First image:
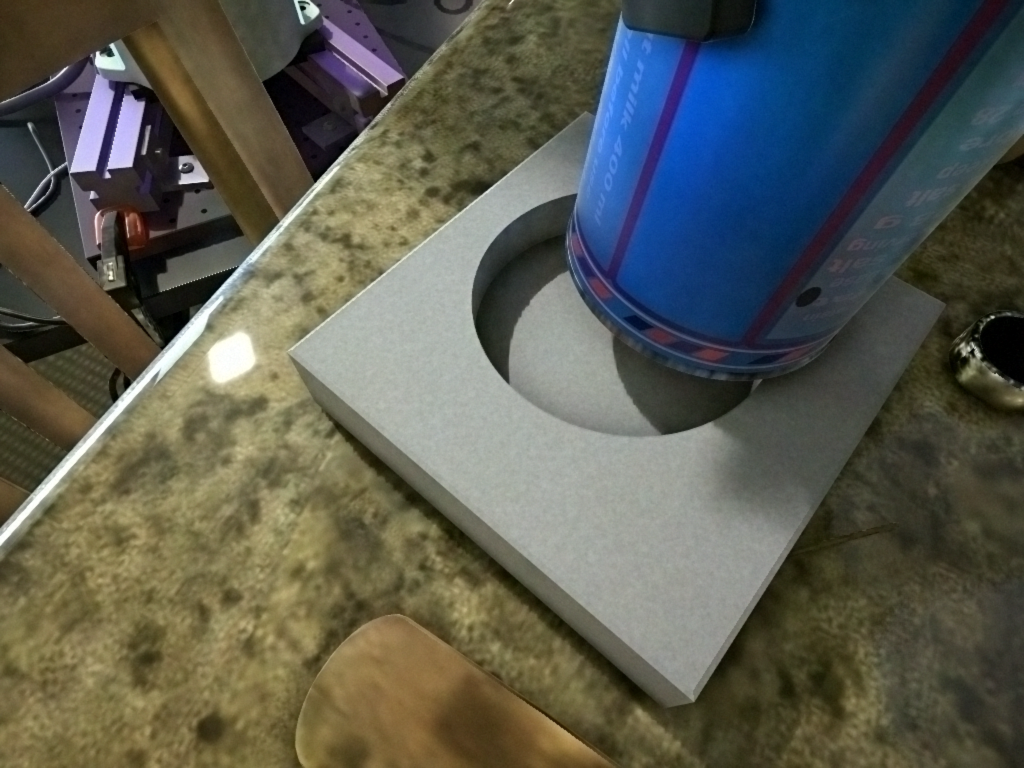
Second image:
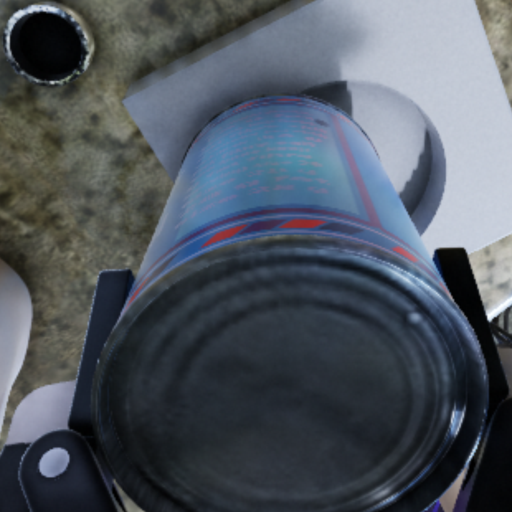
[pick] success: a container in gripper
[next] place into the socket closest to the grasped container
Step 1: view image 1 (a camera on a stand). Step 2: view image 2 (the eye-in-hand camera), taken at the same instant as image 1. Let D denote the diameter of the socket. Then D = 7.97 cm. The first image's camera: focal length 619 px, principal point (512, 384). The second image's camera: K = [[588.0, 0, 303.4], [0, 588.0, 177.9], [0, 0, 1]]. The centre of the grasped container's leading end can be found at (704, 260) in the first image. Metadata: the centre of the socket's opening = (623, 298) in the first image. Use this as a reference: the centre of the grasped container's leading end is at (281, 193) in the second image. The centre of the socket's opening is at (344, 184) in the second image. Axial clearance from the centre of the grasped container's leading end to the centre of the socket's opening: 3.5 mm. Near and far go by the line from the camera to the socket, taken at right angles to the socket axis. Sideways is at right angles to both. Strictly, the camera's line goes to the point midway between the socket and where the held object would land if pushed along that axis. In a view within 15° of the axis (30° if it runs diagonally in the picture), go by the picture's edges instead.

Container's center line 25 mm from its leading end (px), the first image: (743, 187)
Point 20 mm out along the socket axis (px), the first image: (637, 245)
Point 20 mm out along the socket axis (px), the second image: (356, 207)
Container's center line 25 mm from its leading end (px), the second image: (283, 222)
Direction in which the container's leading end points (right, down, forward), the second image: [-0.05, -0.36, 0.93]
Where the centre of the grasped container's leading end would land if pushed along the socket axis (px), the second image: (280, 189)
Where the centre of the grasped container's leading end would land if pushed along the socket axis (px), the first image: (701, 269)
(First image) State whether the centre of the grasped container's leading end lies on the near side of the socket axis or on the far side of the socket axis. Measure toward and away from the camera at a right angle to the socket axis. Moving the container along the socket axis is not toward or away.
Far side
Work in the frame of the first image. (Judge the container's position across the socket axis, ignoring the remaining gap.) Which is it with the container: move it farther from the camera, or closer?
Move it closer to the camera, 17.2 mm.
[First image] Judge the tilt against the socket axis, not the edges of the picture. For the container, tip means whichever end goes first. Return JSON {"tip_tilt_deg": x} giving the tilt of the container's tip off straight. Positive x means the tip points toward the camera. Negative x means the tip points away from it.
{"tip_tilt_deg": 3}
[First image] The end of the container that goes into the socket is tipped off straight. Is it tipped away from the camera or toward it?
toward
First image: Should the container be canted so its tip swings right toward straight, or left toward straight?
Right
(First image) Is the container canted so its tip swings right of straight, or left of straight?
Left
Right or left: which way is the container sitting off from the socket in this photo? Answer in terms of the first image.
right
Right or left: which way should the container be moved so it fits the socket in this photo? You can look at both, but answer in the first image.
left
